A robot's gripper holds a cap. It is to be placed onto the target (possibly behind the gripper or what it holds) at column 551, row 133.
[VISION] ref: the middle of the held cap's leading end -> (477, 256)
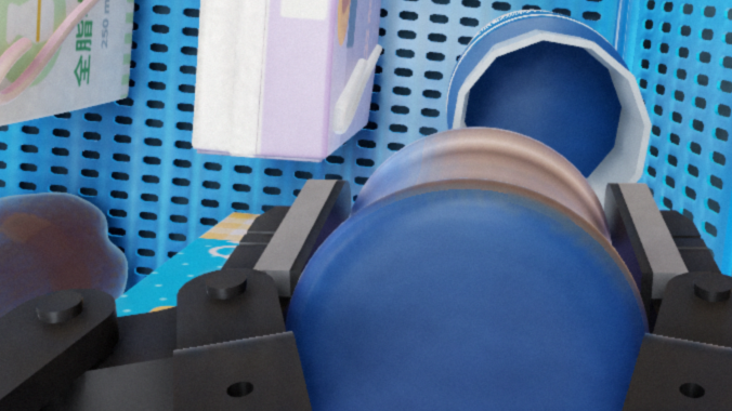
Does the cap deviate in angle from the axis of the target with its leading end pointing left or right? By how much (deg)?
1 degree right

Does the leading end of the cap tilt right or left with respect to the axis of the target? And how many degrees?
1 degree right
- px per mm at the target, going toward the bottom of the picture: 4.9
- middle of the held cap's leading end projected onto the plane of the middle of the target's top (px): (481, 222)

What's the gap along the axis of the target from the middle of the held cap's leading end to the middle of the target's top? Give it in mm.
Can't tell exactly from nearly end-on: roughly 13 to 31 mm. A look from the side would help.

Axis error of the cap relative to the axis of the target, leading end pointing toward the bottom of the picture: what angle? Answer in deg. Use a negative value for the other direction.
-6

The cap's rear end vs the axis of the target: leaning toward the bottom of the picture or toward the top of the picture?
down
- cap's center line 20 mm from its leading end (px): (472, 307)

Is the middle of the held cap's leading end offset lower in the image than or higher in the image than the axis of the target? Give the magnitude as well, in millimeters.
18.3 mm lower

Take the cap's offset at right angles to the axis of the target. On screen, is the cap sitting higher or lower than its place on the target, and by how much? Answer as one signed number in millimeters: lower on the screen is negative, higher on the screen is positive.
-18.3 mm
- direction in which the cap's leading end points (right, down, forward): [-0.01, -0.21, 0.98]
